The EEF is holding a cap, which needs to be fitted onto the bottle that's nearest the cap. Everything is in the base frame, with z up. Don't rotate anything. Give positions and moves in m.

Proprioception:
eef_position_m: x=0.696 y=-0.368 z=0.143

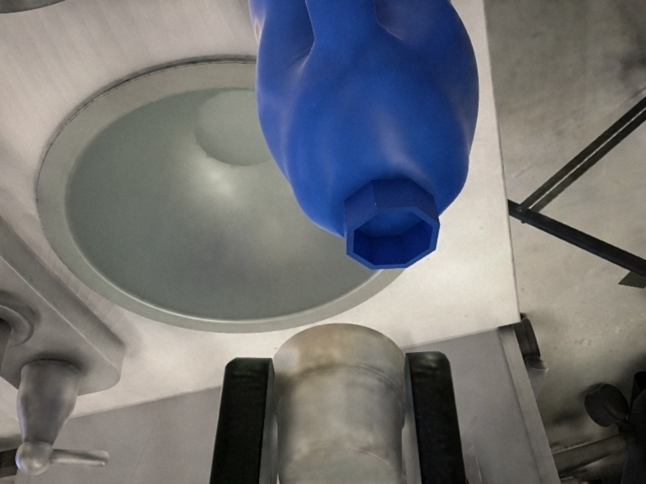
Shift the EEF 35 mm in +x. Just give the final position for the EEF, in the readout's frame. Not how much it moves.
x=0.731 y=-0.368 z=0.143

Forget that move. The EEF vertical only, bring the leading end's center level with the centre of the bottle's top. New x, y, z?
x=0.696 y=-0.368 z=0.117
